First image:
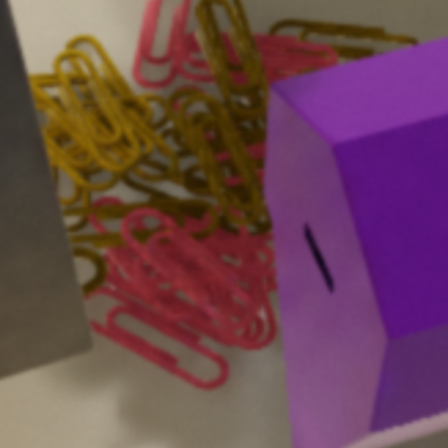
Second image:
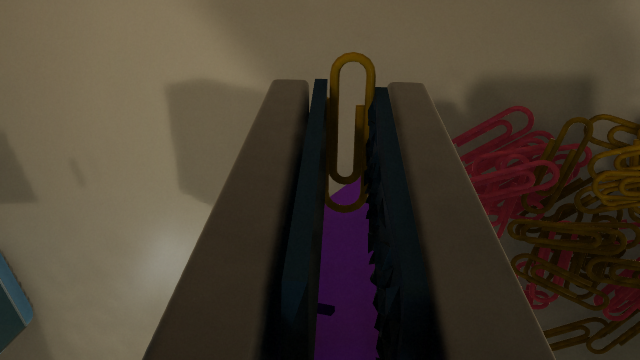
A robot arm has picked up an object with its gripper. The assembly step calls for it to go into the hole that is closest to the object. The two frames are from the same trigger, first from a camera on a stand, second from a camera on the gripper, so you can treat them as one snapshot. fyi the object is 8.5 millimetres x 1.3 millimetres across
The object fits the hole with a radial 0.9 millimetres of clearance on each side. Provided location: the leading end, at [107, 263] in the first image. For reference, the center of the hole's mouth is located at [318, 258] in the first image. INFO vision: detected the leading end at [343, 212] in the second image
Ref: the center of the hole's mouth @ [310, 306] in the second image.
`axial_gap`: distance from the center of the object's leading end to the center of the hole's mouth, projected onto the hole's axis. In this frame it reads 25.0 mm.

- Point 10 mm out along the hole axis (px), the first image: [241, 279]
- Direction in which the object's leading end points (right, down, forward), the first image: [0.95, -0.24, 0.18]
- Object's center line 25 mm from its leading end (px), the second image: [348, 80]
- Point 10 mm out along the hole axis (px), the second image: [310, 268]
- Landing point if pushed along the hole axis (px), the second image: [341, 316]
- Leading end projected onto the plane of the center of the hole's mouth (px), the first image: [300, 211]
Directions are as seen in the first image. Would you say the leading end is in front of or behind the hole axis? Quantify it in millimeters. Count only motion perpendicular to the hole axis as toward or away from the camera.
Behind, 2.7 mm
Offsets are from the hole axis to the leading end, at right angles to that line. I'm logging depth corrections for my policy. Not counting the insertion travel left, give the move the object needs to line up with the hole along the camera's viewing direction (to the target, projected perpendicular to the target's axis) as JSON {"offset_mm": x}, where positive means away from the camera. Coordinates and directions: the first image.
{"offset_mm": -2.7}
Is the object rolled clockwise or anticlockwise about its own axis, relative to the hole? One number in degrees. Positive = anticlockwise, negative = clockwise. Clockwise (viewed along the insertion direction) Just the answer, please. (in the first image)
11
